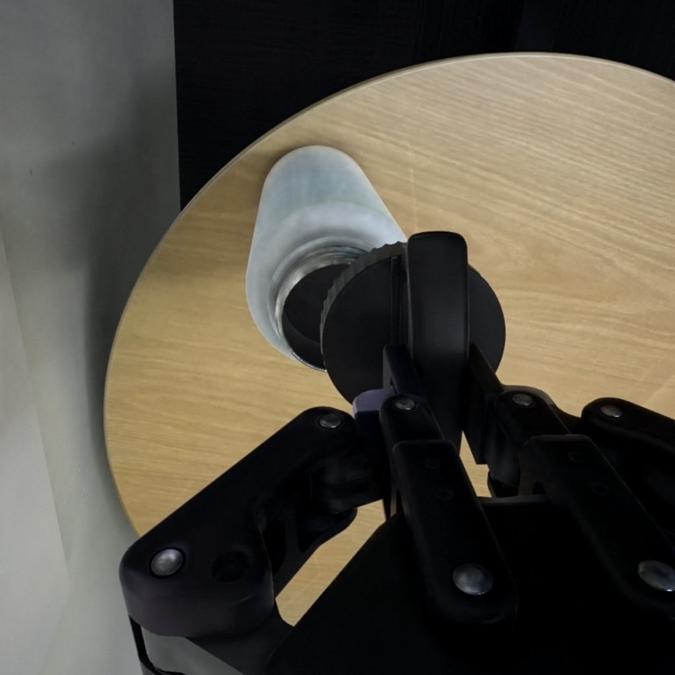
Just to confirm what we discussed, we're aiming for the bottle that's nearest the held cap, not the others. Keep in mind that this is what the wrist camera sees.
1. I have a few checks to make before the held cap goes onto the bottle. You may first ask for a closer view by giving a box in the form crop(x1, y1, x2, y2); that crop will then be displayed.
crop(220, 180, 640, 600)
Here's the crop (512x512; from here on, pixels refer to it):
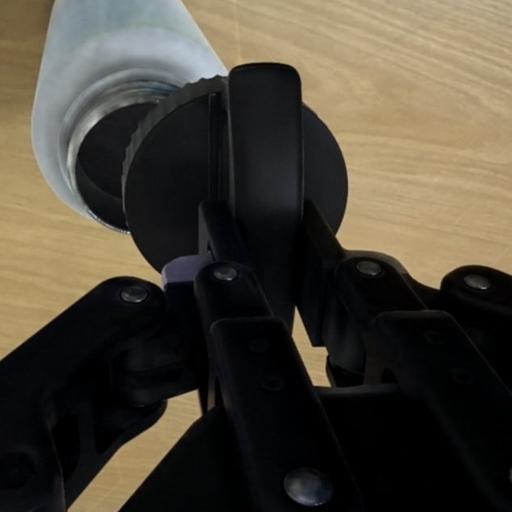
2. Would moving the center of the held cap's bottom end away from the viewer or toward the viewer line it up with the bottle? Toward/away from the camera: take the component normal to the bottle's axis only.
away
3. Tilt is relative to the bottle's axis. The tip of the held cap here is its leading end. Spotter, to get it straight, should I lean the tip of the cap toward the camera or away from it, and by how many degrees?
Toward the camera, 7.1°
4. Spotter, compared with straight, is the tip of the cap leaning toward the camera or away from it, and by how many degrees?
Away from the camera, 7.1°
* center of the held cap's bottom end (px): (226, 177)
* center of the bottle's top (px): (145, 171)
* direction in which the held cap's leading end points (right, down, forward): [-0.03, -0.35, 0.94]
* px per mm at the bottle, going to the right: 2.7
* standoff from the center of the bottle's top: 29 mm
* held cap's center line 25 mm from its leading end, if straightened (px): (242, 213)
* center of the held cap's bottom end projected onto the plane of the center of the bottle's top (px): (211, 143)
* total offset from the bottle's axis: 26 mm
